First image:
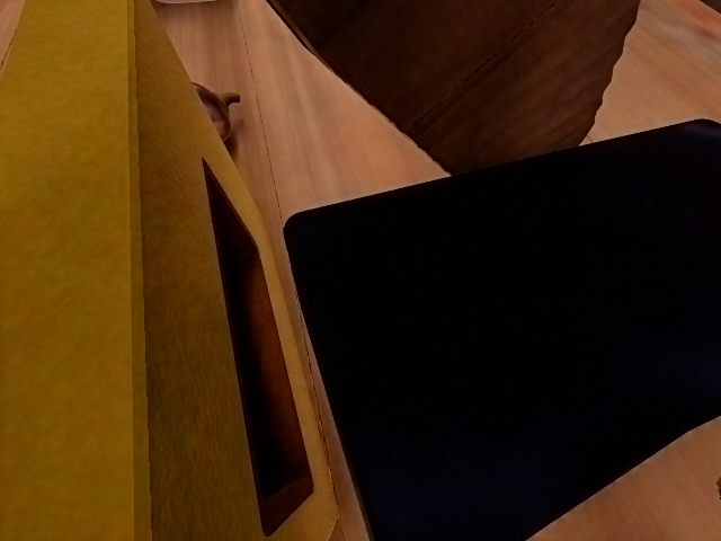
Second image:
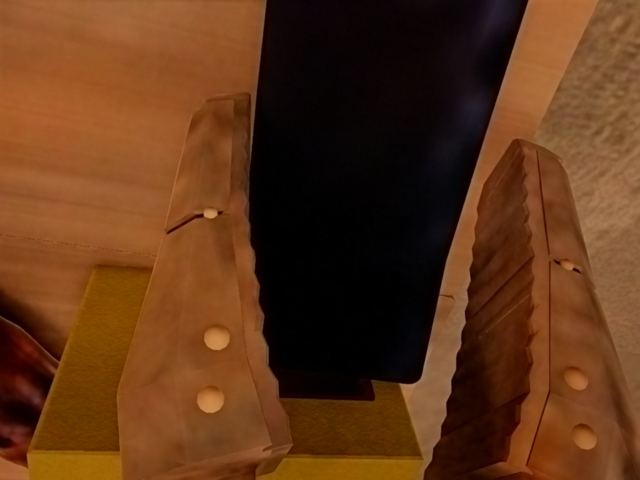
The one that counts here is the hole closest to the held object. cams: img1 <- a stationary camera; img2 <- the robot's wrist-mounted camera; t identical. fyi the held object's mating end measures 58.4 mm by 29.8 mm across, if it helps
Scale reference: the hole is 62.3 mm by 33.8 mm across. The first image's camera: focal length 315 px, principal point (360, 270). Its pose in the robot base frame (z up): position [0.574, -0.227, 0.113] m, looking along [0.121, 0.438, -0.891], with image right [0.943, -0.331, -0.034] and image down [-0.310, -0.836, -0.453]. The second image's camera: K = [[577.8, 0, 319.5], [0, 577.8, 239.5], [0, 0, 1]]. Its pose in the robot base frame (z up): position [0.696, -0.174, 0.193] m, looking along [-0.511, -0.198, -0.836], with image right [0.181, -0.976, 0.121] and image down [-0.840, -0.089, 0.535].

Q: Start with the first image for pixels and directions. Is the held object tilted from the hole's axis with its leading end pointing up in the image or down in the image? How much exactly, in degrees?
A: Up, 2°

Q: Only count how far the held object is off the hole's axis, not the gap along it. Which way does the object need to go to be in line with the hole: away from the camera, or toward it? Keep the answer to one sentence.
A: It needs to go away from the camera.

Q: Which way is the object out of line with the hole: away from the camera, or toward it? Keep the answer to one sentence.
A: It is out of line toward the camera.

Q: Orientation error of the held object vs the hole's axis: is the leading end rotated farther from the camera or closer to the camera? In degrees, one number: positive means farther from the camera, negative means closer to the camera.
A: -7

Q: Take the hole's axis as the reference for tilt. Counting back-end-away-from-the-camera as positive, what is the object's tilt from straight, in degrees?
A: 7 degrees

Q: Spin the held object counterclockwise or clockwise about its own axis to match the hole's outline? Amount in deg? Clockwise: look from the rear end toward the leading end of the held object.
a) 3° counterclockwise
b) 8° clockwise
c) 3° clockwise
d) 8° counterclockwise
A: d
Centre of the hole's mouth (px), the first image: (259, 325)
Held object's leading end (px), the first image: (324, 380)
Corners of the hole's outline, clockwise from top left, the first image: (206, 170), (257, 250), (309, 474), (263, 506)
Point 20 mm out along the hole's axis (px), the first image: (345, 296)
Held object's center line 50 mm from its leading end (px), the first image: (545, 302)
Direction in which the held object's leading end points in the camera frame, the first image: [-0.94, 0.26, -0.23]
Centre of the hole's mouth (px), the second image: (269, 355)
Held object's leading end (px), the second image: (326, 348)
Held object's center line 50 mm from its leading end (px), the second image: (353, 208)
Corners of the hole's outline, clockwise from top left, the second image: (180, 318), (349, 328), (365, 396), (171, 389)
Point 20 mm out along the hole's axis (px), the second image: (277, 310)
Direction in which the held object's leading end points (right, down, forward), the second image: [-0.16, 0.90, 0.41]
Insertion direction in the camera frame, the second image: [-0.18, 0.84, 0.51]
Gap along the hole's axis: 11 mm
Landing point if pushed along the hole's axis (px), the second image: (320, 372)
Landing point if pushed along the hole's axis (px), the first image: (265, 402)

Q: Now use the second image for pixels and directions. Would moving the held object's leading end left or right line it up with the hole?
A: Left

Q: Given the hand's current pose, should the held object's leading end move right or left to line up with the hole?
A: Left

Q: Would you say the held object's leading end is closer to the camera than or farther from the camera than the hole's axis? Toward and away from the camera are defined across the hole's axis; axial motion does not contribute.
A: Closer

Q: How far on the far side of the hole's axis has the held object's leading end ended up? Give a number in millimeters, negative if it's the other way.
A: -3

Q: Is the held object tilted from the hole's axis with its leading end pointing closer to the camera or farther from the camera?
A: Closer

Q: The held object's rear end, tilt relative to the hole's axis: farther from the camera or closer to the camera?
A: Farther
